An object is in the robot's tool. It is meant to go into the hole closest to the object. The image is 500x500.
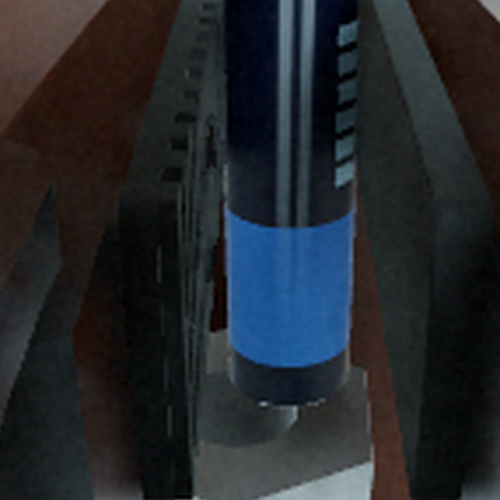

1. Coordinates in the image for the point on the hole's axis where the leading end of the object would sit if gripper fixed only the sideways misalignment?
(234, 384)
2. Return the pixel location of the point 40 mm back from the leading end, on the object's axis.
(290, 62)
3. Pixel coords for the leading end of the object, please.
(288, 385)
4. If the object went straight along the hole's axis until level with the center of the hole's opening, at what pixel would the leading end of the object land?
(287, 408)
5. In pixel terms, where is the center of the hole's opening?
(234, 407)
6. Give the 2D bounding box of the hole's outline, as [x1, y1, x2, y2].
[171, 371, 296, 446]
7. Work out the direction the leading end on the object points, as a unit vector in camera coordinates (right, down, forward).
[-0.01, 0.90, 0.43]
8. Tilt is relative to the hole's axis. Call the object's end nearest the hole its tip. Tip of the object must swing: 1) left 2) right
1
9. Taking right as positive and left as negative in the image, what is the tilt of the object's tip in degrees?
2.2°
